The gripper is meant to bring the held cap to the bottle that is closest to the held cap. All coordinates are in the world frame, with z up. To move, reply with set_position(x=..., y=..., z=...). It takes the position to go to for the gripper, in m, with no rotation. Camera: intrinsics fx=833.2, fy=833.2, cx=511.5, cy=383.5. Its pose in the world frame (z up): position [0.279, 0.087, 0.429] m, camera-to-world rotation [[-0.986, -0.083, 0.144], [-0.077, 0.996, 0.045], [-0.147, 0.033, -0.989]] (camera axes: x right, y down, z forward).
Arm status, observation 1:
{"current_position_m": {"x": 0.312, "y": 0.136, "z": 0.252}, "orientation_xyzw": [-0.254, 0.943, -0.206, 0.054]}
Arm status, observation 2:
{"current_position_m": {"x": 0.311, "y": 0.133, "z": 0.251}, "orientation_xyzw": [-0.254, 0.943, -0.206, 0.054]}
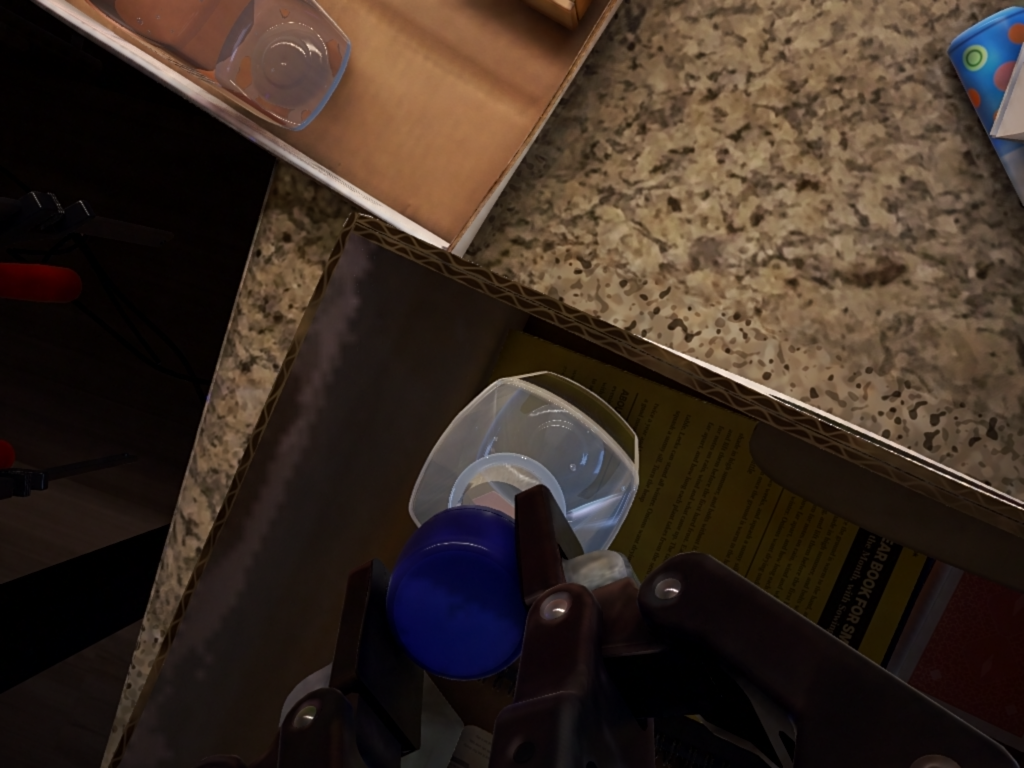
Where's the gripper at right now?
{"x": 0.311, "y": 0.133, "z": 0.251}
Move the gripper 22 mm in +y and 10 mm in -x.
set_position(x=0.301, y=0.155, z=0.251)
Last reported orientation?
[-0.254, 0.943, -0.206, 0.054]
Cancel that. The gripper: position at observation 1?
{"x": 0.312, "y": 0.136, "z": 0.252}
